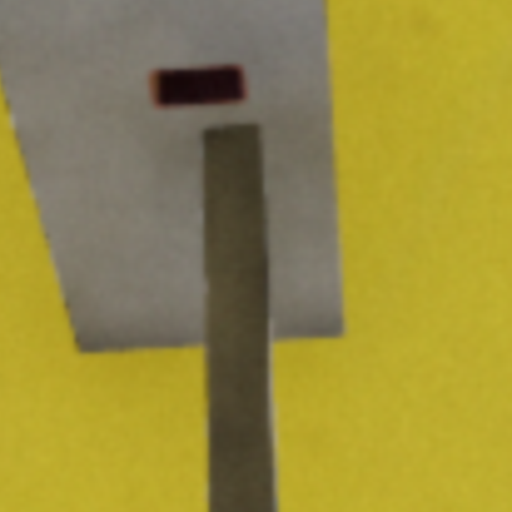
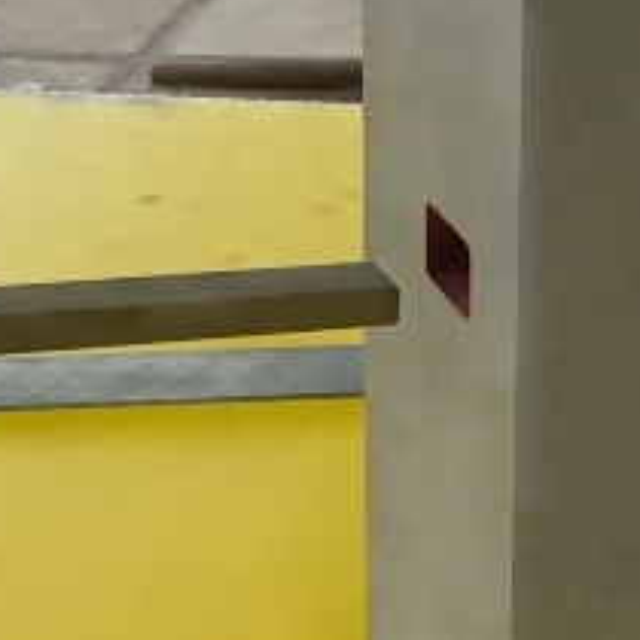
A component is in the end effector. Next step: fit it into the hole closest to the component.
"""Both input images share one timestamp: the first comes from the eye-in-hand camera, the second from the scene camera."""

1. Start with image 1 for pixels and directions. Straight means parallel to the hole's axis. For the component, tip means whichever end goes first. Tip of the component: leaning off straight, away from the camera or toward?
Away
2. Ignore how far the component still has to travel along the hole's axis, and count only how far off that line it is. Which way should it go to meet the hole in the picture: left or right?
Left
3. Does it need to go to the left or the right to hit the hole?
left
